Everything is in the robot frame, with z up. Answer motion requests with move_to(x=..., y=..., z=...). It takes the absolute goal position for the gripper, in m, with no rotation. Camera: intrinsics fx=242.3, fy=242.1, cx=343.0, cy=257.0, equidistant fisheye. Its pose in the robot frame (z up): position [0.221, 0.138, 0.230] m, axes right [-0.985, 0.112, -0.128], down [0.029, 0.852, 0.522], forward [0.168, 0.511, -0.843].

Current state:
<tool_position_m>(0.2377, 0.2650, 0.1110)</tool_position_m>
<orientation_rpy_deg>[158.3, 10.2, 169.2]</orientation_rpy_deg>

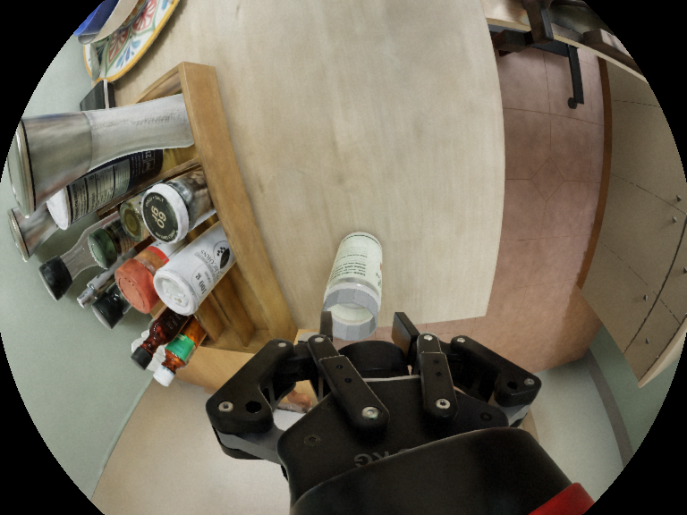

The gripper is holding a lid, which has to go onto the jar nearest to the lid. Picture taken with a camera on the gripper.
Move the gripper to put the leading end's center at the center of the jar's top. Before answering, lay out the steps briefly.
Now at (0.2377, 0.2650, 0.1110)
Move by (0.0153, 0.0002, -0.0364)
x: 0.2377 + 0.0153 = 0.2530
y: 0.2650 + 0.0002 = 0.2652
z: 0.1110 - 0.0364 = 0.0746
Answer: move_to(x=0.2530, y=0.2652, z=0.0746)
